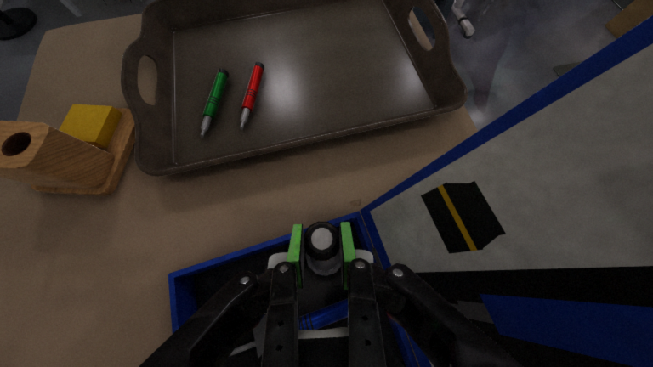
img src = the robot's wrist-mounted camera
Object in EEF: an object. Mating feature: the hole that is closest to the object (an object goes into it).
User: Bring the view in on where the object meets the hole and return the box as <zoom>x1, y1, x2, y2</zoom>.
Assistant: <zoom>270, 190, 370, 290</zoom>
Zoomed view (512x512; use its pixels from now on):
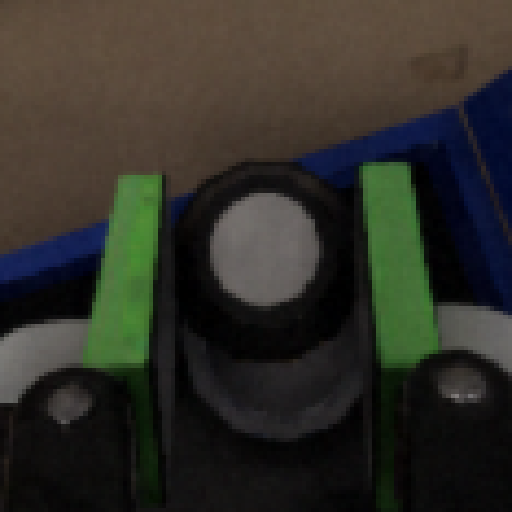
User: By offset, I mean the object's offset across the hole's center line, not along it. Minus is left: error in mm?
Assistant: -1.3 mm
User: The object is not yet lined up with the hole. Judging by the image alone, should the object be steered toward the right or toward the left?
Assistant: Toward the right
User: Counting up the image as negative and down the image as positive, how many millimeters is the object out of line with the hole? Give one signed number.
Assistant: -9.7 mm
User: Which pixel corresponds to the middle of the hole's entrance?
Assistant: (280, 332)
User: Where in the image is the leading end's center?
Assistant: (268, 269)
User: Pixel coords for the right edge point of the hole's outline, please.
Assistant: (362, 332)
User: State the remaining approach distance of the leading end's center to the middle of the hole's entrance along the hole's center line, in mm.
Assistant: Hard to tell when looking along the axis: roughly 26 to 49 mm. A look from the side would settle it.
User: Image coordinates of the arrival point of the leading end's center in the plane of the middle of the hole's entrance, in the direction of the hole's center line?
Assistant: (274, 280)
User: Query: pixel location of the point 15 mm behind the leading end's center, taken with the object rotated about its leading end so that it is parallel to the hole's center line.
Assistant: (266, 264)
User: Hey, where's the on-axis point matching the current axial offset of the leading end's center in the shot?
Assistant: (277, 334)
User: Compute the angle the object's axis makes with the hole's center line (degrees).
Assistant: 3.5
